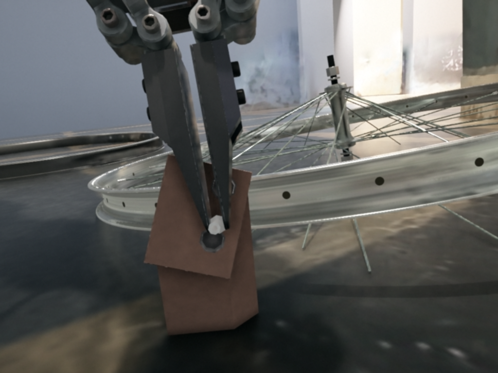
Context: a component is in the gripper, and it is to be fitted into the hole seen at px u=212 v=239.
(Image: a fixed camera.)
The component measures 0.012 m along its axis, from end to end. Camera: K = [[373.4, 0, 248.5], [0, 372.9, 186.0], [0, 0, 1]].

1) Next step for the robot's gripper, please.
Tilt the component's rear end 6.6° to the right and 3.4° toward the top of the picture, pivoting on its leading end. Move the component 2.2 mm to the left and 7.6 mm toward the bottom of the picture. Then slide it straight in.
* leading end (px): [218, 223]
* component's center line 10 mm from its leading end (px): [215, 227]
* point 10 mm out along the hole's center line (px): [212, 242]
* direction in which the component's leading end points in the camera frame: [0.02, -0.02, 1.00]
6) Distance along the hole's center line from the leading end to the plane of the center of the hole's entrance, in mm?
Unclear when looking along the axis: about 15 to 31 mm. A look from the side would settle it.
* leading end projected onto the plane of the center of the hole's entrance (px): [218, 220]
